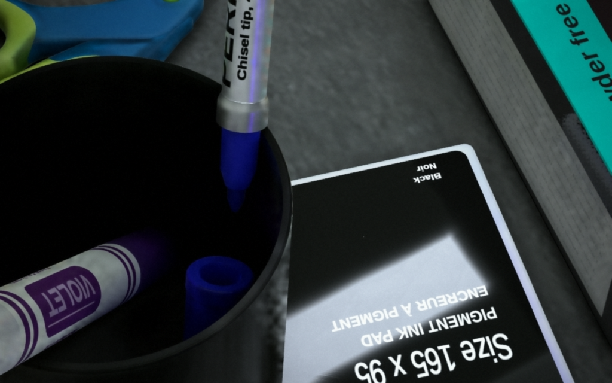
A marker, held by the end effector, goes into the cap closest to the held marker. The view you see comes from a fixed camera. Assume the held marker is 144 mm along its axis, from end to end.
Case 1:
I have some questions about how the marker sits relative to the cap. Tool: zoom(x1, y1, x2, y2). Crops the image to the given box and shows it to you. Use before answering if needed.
zoom(90, 30, 360, 300)
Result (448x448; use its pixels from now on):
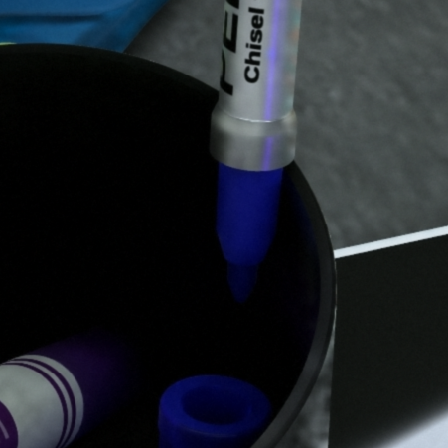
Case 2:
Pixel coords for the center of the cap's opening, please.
(216, 404)
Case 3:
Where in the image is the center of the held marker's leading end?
(240, 300)
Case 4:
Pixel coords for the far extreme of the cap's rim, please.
(218, 386)
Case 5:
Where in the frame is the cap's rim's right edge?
(250, 407)
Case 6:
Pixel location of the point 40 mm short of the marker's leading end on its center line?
(261, 35)
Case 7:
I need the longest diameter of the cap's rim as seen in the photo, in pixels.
67 px
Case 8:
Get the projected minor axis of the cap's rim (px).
37 px
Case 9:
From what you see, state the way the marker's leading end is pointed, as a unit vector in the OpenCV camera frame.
[-0.09, 0.87, 0.48]
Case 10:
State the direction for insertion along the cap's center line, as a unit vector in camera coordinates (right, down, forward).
[-0.10, 0.87, 0.49]
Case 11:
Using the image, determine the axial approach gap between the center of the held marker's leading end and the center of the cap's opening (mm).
15.7 mm
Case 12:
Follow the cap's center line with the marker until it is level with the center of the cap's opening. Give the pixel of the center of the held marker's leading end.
(231, 394)
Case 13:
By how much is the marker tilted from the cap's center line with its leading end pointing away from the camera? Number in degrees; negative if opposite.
-1
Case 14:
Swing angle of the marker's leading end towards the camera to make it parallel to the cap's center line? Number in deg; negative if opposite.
-1
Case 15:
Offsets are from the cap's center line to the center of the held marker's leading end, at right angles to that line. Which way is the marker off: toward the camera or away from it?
Away from the camera, 3.0 mm.
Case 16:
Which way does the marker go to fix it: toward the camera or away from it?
Toward the camera, 3.0 mm.
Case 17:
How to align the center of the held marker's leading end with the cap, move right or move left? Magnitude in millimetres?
Left, 2.0 mm
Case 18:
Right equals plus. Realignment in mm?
-2.0 mm
